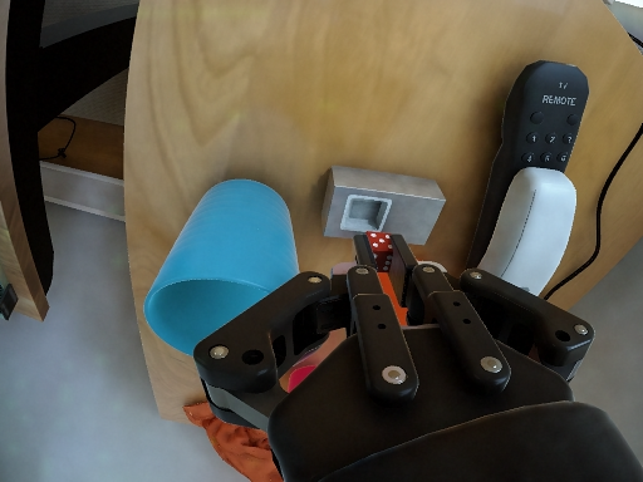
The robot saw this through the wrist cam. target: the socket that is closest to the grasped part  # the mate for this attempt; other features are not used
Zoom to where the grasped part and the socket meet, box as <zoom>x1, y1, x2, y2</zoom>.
<zoom>300, 170, 430, 300</zoom>
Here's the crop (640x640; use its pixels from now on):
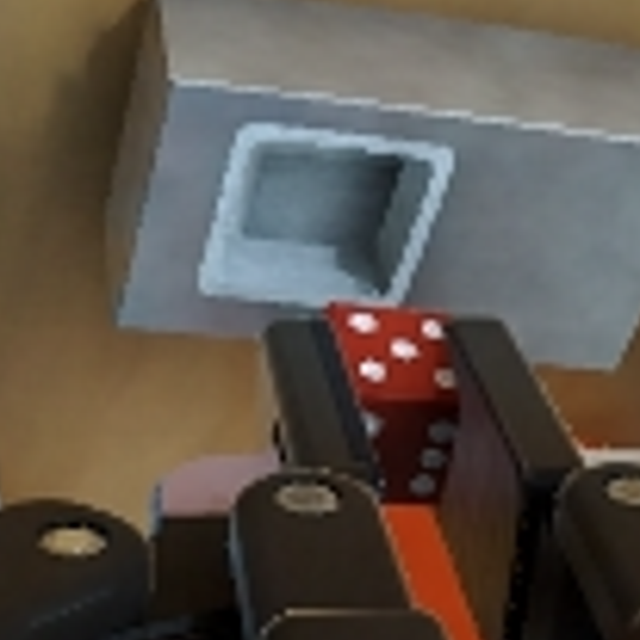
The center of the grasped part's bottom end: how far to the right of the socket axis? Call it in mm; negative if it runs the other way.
2.2
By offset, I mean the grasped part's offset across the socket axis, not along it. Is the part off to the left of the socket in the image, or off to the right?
It's off to the right.
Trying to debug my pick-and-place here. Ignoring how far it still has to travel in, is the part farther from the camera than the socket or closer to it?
Farther
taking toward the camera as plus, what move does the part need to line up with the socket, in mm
+5.5 mm
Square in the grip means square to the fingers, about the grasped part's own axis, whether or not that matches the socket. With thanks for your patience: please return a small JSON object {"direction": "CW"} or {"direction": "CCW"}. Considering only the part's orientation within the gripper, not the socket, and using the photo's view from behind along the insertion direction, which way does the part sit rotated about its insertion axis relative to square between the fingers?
{"direction": "CW"}
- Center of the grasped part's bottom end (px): (377, 358)
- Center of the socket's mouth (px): (323, 222)
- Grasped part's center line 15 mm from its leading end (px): (396, 453)
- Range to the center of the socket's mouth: 18.4 cm
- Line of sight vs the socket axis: 40°
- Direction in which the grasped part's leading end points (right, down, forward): [0.00, -0.64, 0.77]
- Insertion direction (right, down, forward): [-0.05, -0.69, 0.72]
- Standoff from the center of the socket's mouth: 17.8 mm
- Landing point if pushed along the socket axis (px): (351, 252)
